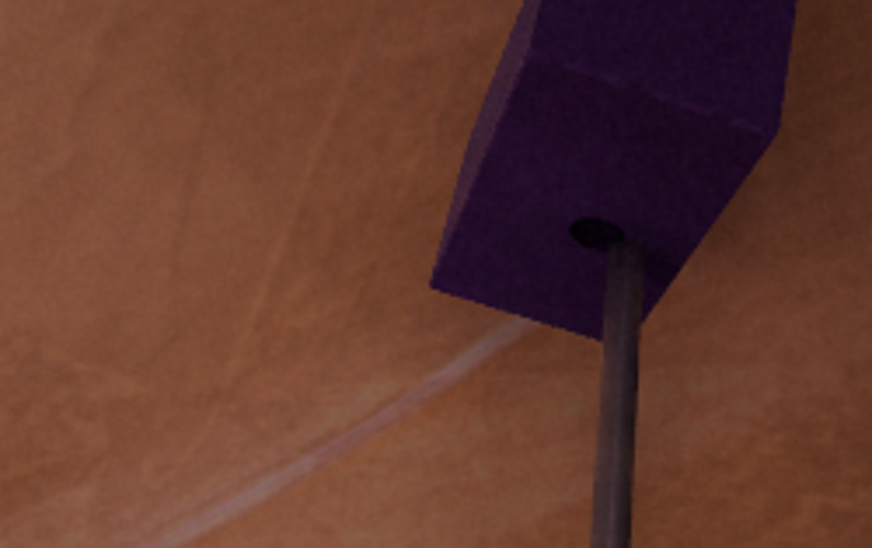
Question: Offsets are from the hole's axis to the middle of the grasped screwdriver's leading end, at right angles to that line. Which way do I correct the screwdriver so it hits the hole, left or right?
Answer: left
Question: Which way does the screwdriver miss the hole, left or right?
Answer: right
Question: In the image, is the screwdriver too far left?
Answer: No
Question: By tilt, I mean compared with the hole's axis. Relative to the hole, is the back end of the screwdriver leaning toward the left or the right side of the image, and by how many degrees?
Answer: Toward the right side, 7 degrees
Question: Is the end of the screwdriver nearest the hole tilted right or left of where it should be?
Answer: left
